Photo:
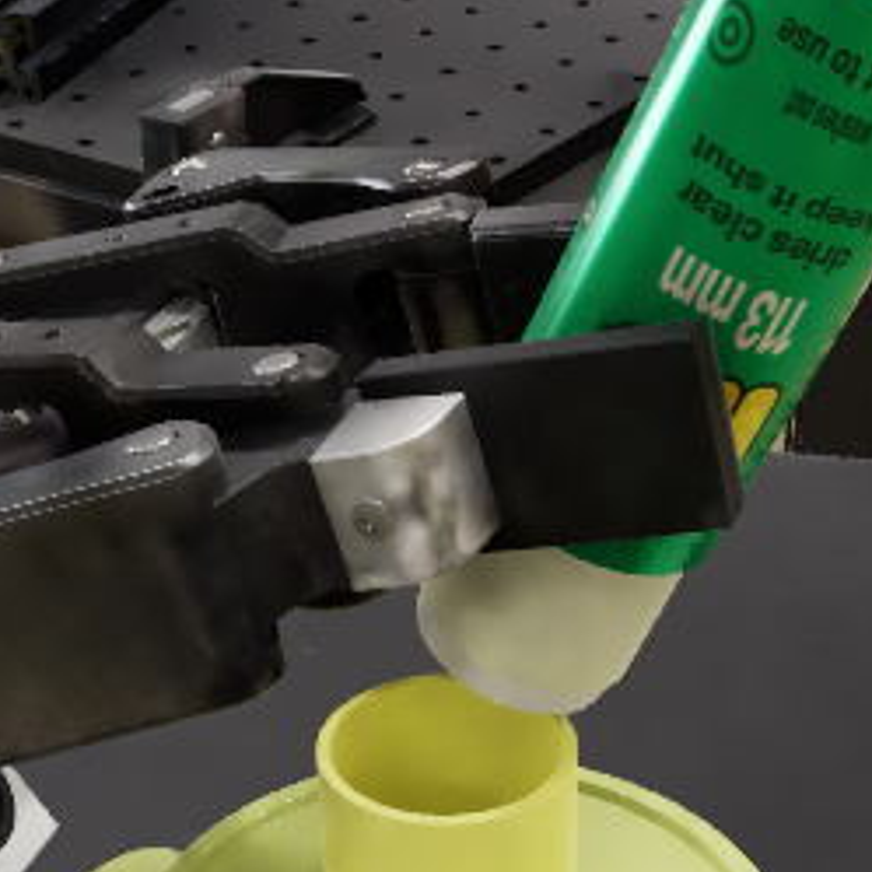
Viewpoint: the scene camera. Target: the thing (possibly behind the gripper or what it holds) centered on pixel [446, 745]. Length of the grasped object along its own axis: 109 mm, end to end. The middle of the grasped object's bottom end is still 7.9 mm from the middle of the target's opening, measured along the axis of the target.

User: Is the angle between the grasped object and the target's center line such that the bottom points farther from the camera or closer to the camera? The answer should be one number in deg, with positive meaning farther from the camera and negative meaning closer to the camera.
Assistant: 7
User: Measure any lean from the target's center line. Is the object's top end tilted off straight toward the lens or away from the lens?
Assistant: Toward the lens, 7 degrees.
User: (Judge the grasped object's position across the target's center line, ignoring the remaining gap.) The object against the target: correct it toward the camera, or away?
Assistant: toward the camera
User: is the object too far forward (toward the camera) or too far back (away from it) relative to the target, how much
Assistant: too far back, 10 mm
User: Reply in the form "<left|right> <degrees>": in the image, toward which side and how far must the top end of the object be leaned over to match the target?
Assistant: left 23
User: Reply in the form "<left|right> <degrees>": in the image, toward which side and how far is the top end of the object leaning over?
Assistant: right 23
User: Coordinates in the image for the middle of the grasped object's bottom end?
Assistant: x=510, y=644
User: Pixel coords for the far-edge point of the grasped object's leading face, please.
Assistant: x=512, y=581
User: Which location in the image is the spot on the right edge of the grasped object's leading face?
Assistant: x=604, y=673
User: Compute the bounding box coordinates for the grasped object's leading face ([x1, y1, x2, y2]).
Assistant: [414, 573, 604, 718]
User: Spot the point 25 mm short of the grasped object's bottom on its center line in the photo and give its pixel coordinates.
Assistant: x=595, y=486
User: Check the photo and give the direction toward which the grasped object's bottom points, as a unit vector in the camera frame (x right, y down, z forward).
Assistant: [-0.38, 0.71, 0.59]
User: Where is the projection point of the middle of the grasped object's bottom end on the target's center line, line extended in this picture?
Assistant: x=445, y=689
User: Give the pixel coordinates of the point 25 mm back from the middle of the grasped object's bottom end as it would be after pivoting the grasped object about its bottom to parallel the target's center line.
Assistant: x=508, y=459
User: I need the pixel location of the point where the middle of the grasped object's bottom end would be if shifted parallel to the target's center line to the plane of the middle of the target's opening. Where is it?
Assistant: x=510, y=698
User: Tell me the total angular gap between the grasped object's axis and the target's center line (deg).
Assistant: 24
